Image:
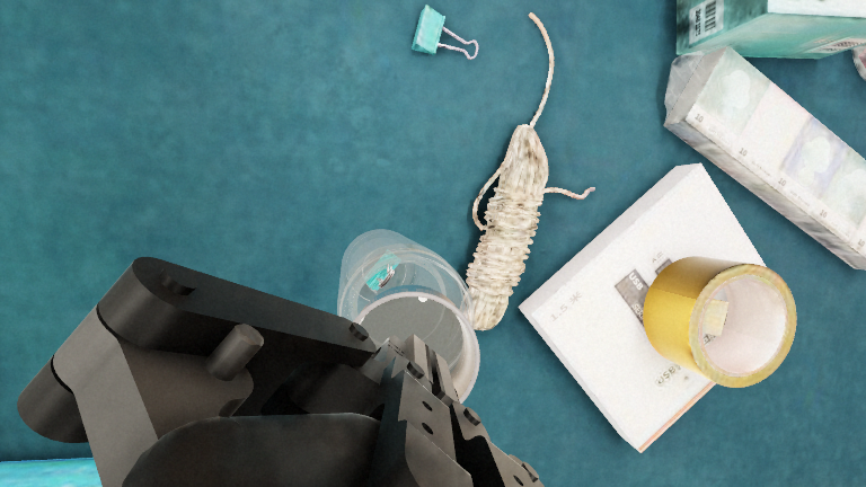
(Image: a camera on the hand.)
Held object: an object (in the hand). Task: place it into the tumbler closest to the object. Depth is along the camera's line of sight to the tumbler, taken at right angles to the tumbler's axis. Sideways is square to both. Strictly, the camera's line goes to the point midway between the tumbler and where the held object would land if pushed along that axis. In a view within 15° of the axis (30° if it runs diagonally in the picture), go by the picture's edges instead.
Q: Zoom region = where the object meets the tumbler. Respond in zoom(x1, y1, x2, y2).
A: zoom(300, 170, 560, 430)
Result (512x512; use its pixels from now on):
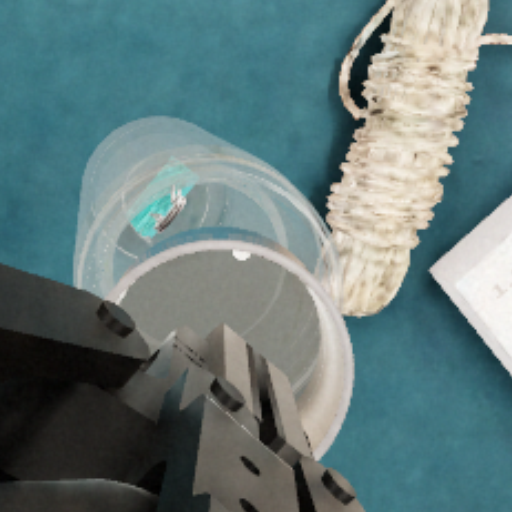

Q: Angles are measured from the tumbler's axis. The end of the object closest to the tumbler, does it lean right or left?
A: It leans right.

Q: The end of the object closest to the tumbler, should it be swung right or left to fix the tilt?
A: It should be swung left.

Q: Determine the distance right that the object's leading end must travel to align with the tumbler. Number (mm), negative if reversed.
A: +4

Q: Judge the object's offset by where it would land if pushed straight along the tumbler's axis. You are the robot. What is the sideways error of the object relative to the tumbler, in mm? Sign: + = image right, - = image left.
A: -4 mm

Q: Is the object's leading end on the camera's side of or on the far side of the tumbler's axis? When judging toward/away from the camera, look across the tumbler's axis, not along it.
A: Far side

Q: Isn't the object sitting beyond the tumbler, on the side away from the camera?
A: Yes
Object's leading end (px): [217, 338]
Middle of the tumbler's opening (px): [216, 299]
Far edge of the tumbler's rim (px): [267, 399]
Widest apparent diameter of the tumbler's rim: 238 px
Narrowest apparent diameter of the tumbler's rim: 226 px
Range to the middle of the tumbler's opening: 20.6 cm
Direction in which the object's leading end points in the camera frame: [-0.06, -0.09, 0.99]
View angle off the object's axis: 18°
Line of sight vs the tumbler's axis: 17°
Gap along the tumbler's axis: 20 mm
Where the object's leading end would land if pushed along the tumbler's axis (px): [205, 313]
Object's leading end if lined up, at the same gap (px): [229, 322]
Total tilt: 7°
